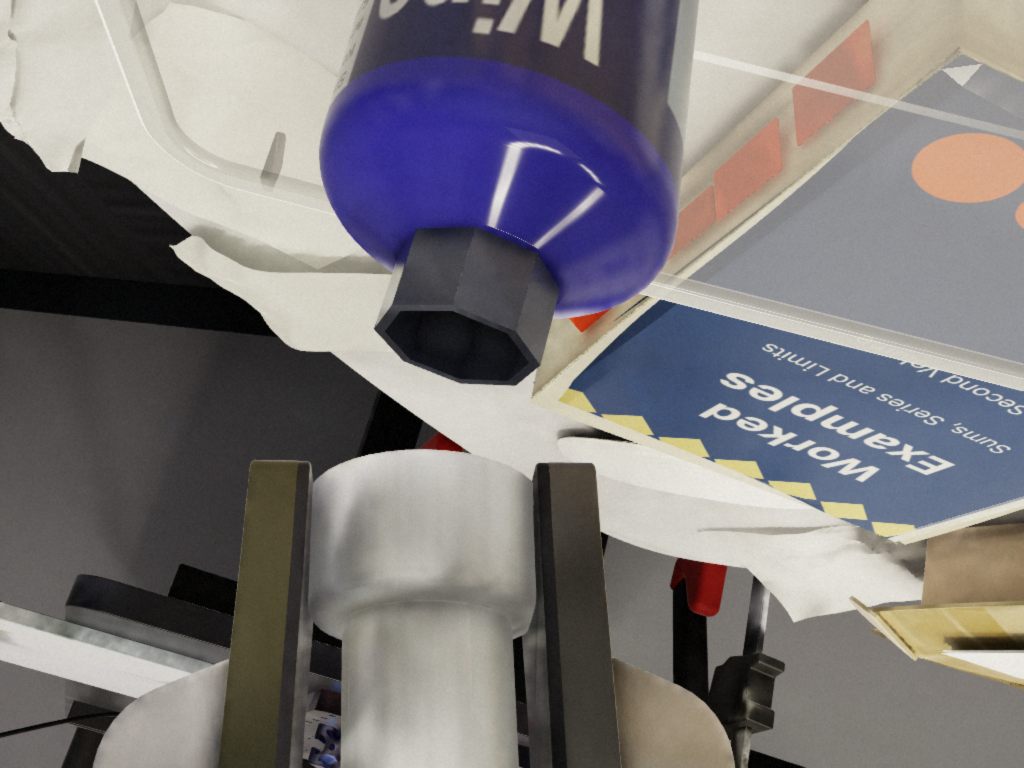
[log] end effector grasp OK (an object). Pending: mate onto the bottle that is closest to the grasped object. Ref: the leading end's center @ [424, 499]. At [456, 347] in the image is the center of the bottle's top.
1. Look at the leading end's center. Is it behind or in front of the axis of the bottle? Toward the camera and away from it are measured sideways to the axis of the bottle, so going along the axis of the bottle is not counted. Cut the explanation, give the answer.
in front

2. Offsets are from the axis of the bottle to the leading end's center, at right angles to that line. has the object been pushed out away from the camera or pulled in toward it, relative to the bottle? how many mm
pulled in toward the camera, 4 mm

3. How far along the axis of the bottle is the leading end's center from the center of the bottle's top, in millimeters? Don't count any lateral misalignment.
22 mm

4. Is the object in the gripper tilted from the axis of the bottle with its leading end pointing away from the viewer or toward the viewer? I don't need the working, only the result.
away

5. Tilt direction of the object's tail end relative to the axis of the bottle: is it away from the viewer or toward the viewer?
toward

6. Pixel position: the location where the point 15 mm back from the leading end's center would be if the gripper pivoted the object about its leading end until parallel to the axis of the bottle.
[389, 618]

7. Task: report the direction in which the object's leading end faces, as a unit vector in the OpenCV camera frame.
[-0.02, -0.87, 0.50]

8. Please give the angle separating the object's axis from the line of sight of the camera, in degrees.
66

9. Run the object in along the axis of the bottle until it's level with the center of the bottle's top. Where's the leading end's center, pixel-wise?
[471, 339]

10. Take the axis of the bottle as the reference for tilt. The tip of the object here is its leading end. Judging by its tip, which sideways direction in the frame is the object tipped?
Left

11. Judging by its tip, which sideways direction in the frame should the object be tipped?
Right

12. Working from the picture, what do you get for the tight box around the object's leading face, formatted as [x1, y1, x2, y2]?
[309, 447, 539, 542]

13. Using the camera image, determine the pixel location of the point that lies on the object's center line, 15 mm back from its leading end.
[422, 618]

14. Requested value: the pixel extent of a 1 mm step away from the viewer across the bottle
3.2
